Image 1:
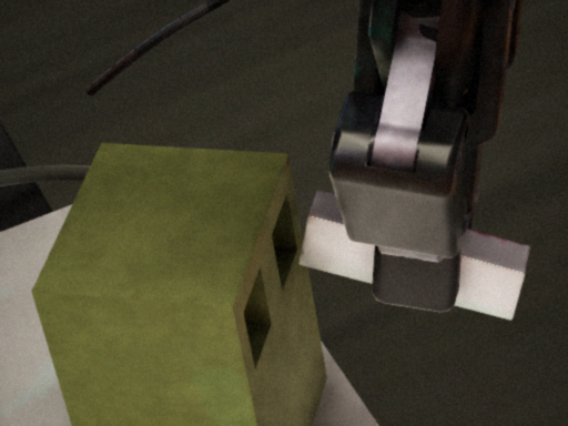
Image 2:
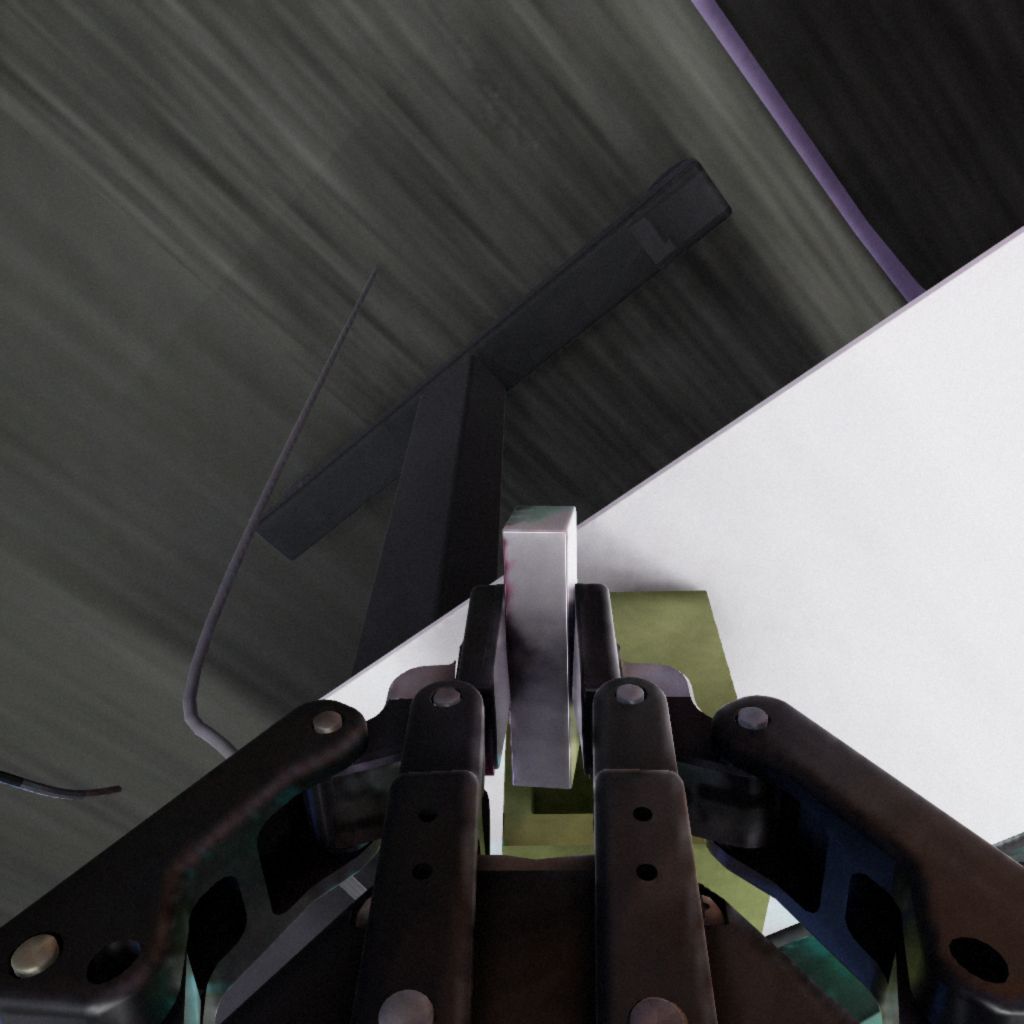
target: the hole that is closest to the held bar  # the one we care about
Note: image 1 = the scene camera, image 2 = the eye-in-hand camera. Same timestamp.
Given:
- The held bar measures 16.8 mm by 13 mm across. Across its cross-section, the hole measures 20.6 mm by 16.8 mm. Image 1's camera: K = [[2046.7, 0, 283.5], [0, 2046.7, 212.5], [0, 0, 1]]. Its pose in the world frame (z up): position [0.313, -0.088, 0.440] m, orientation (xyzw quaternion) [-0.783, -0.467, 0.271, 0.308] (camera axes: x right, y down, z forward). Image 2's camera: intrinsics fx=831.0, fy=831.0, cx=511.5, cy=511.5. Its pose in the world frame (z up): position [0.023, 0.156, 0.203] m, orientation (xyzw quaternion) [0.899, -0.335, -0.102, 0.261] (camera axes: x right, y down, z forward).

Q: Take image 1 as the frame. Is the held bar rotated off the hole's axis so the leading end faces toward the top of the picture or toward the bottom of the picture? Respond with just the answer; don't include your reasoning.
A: up

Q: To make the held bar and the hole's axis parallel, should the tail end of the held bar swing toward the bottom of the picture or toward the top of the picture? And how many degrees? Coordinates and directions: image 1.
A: up, 11°

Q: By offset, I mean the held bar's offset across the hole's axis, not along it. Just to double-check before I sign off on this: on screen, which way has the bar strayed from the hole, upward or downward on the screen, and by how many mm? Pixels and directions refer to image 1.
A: Upward, 4.4 mm

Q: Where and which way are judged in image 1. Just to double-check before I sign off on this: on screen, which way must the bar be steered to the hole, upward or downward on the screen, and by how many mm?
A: Downward, 4.4 mm

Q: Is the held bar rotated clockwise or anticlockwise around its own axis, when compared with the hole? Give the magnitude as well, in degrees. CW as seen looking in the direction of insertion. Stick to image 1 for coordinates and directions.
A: clockwise, 9°

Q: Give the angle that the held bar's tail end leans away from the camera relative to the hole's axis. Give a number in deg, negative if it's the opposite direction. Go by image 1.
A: 11

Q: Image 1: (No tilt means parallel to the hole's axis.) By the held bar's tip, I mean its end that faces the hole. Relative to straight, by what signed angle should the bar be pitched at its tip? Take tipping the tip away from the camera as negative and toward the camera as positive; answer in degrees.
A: -11°

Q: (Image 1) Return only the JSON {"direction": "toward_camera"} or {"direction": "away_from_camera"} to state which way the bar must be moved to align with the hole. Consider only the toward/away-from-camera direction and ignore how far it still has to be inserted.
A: {"direction": "toward_camera"}

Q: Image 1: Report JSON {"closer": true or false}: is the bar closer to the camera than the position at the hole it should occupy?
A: {"closer": false}

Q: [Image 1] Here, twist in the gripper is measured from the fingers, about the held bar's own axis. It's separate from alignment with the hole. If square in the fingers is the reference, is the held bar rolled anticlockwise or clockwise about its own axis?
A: clockwise
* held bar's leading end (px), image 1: (307, 226)
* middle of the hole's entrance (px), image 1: (284, 242)
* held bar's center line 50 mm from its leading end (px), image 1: (490, 274)
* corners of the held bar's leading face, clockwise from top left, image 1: (317, 188), (306, 237), (296, 265), (307, 215)
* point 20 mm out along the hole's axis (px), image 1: (358, 247)
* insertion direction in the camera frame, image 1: [-0.96, -0.06, 0.27]
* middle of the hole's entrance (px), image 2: (567, 775)
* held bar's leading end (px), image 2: (547, 766)
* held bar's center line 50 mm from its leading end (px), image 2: (540, 555)
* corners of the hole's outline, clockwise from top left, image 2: (530, 741), (601, 740), (608, 813), (530, 814)
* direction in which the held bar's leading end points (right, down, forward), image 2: [0.04, 0.95, 0.30]
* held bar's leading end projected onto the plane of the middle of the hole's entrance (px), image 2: (547, 781)
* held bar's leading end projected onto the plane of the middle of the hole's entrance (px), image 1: (288, 225)
